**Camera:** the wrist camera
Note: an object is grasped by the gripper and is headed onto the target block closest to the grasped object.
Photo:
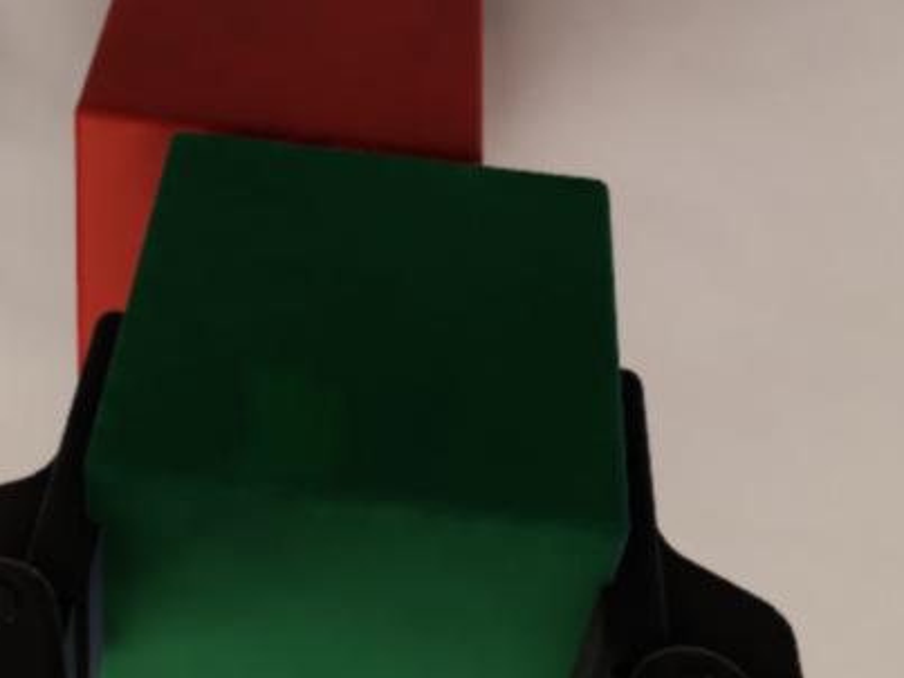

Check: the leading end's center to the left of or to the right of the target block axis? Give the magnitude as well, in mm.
Right, 13.7 mm
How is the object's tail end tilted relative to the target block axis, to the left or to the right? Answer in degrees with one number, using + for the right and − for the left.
-1
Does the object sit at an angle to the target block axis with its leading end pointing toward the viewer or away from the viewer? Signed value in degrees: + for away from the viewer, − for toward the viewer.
-1
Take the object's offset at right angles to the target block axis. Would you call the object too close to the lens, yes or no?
Yes
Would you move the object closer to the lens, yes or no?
No
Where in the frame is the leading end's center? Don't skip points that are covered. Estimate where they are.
[370, 300]
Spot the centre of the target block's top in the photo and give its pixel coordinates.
[263, 284]
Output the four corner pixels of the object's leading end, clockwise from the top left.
[171, 123], [611, 174], [540, 451], [169, 405]
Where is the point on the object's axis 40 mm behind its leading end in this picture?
[343, 568]
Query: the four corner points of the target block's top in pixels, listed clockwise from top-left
[71, 108], [485, 160], [428, 434], [74, 390]
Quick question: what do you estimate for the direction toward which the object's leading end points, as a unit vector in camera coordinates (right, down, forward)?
[0.10, -0.66, 0.74]
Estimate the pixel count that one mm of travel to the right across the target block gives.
7.7
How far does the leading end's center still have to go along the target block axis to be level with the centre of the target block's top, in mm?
6.3 mm
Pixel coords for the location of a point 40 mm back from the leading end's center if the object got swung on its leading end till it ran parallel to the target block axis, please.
[348, 566]
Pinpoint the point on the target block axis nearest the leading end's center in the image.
[258, 319]
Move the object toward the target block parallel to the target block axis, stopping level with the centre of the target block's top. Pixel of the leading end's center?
[373, 265]
